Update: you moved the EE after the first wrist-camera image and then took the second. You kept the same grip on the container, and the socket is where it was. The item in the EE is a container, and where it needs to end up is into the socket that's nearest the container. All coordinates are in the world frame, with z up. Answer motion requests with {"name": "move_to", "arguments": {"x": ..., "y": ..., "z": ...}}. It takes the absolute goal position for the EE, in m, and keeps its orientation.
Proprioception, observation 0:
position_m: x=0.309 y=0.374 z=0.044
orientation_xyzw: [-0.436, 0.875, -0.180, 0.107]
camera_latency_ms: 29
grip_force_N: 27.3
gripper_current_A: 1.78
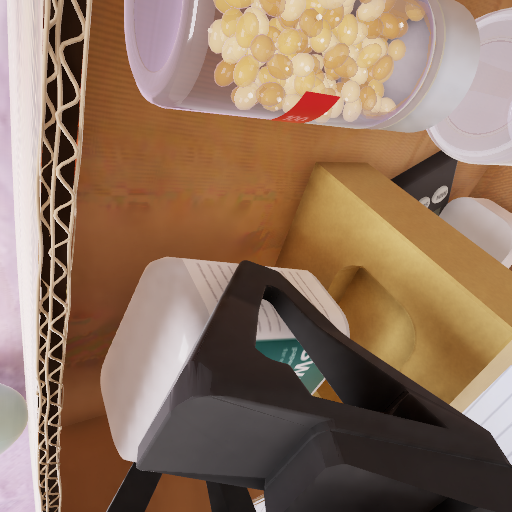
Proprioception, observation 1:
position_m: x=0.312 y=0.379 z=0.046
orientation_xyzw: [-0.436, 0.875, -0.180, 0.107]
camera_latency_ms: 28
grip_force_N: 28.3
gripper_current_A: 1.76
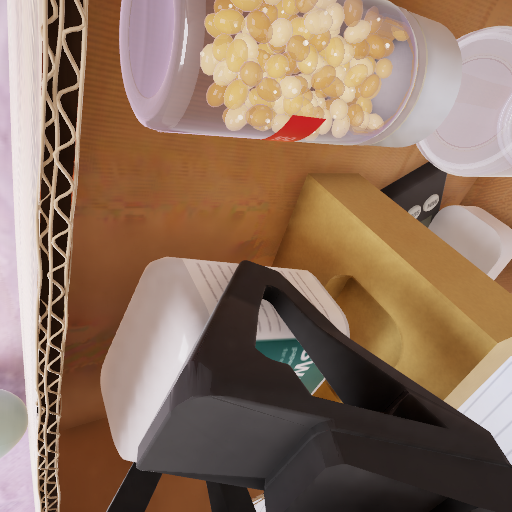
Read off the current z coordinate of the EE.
0.046 m
